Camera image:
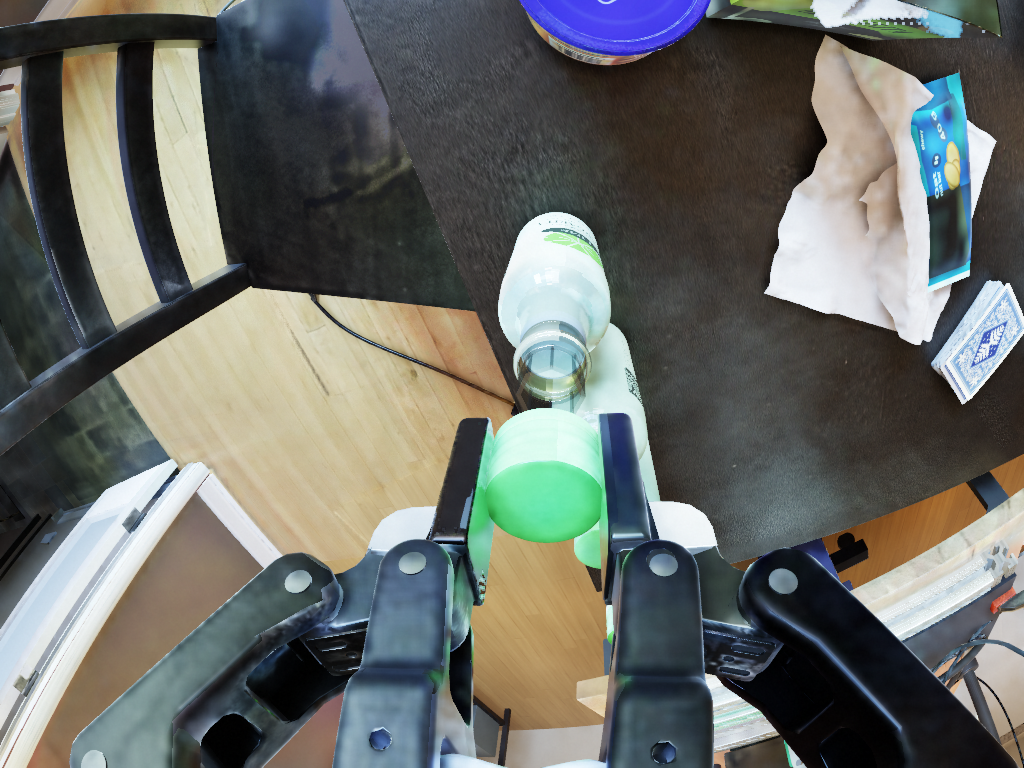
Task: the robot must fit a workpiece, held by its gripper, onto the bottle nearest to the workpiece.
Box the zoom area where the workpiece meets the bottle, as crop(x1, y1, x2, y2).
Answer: crop(390, 340, 650, 600)
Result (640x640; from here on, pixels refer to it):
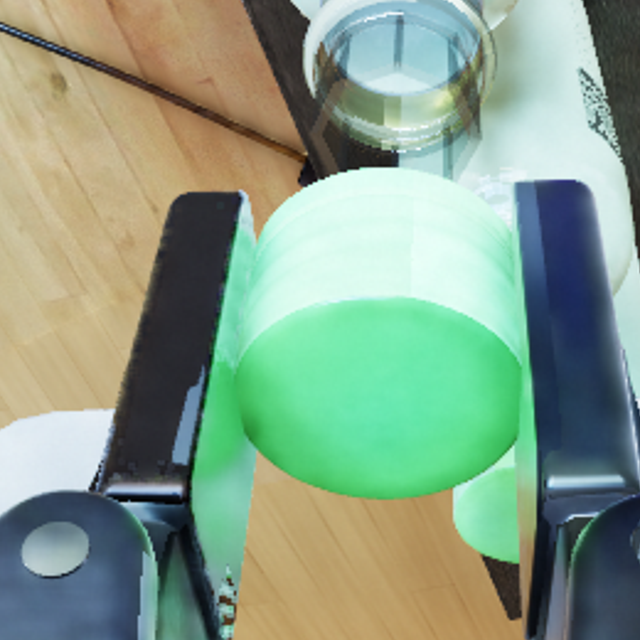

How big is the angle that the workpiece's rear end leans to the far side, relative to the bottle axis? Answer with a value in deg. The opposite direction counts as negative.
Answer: +1

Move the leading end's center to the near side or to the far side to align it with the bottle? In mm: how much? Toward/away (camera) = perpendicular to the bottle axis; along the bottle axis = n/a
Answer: far side, 4.8 mm

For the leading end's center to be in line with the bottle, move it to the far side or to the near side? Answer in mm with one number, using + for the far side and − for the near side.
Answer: +4.8
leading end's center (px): (387, 275)
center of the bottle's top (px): (396, 137)
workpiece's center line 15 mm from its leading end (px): (381, 386)
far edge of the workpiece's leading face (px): (381, 370)
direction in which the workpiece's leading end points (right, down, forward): [0.09, -0.53, 0.84]
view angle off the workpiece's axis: 40°
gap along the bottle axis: 31.9 mm
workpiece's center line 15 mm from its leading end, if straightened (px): (380, 385)
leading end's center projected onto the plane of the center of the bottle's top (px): (396, 102)
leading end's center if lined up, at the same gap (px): (387, 312)
